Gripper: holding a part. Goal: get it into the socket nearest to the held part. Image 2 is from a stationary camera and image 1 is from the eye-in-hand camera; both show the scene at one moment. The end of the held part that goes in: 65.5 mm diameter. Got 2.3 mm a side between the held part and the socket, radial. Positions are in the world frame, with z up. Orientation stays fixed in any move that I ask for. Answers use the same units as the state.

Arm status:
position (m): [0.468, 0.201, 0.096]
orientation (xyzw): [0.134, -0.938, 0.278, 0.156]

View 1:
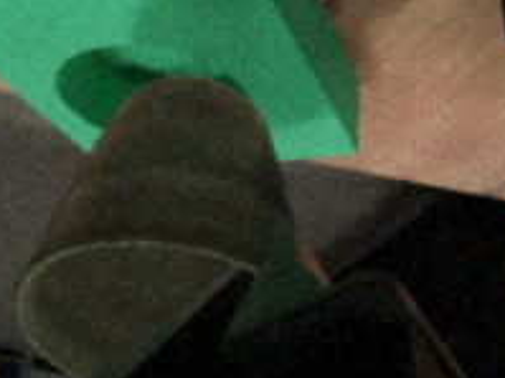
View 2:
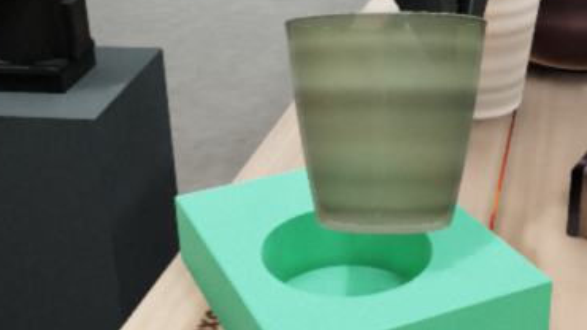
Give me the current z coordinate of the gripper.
0.096
